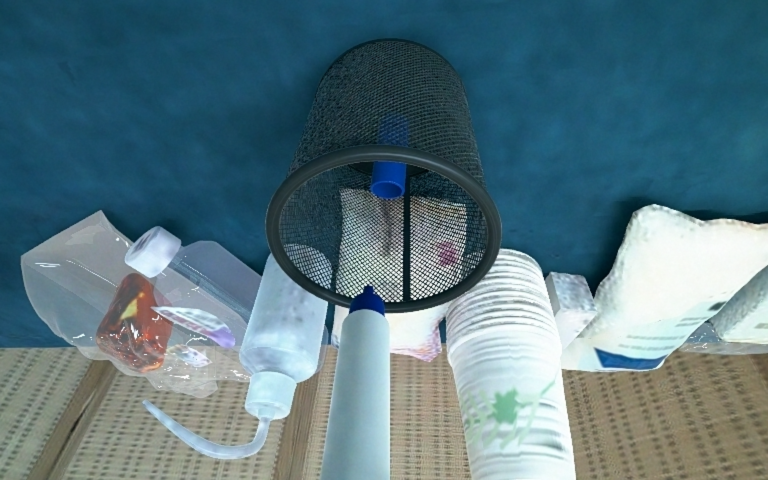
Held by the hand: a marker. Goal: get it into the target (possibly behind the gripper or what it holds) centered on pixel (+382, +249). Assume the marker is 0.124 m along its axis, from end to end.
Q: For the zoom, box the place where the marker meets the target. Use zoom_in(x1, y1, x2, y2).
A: zoom_in(120, 0, 580, 460)
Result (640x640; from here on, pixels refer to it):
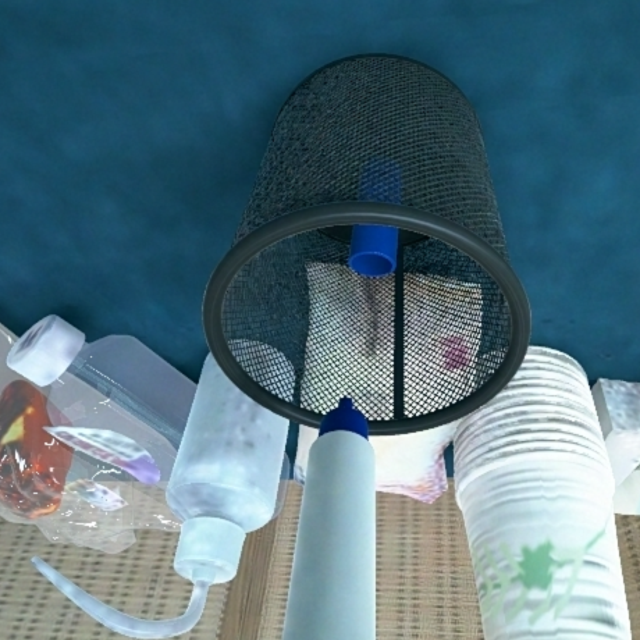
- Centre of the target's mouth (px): (365, 346)
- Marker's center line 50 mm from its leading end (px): (336, 539)
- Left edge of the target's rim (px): (216, 335)
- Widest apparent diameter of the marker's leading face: 15 px
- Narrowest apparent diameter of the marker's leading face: 12 px
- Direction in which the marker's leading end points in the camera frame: [0.01, -0.49, 0.87]
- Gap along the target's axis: 8 mm
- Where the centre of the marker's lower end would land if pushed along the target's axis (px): (347, 379)
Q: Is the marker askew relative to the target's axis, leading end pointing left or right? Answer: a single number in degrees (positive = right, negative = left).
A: -0.8
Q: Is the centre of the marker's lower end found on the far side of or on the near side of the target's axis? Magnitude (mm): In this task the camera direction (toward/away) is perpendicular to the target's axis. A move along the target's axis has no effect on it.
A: Far side, 15 mm
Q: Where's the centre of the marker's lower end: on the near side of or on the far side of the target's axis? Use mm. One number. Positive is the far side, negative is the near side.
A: 15
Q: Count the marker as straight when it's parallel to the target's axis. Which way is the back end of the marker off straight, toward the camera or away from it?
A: Toward the camera, by 17.1°.
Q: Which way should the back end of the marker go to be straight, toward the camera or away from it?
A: Away from the camera, by 17.1°.
